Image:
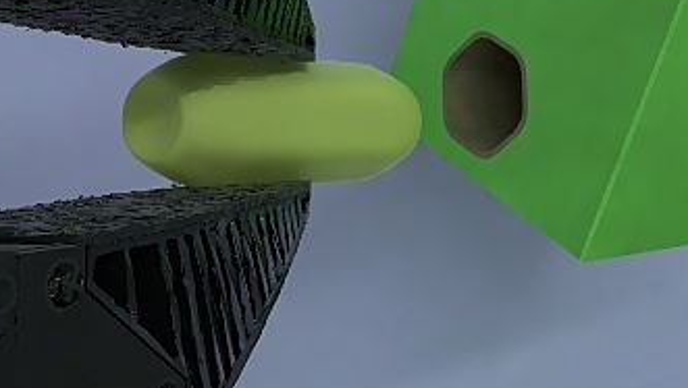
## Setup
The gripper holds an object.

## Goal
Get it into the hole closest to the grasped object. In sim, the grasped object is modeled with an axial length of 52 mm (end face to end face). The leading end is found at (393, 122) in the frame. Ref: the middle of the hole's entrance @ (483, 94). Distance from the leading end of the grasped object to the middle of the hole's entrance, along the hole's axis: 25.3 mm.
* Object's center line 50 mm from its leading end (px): (165, 118)
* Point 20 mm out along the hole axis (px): (405, 94)
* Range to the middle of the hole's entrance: 25.1 cm
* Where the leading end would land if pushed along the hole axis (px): (494, 120)
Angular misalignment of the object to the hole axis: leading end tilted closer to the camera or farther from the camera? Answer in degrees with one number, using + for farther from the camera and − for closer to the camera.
10
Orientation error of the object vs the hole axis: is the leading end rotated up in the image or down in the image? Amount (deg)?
Down, 1 degree
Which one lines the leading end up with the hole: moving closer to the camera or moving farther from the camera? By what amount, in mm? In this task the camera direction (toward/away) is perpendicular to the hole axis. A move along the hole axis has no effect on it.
Farther, 3 mm
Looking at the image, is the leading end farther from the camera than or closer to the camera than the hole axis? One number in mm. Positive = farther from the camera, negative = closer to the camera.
-3
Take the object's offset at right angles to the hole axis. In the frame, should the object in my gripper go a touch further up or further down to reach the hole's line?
up
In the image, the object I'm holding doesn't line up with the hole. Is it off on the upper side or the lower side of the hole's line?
lower
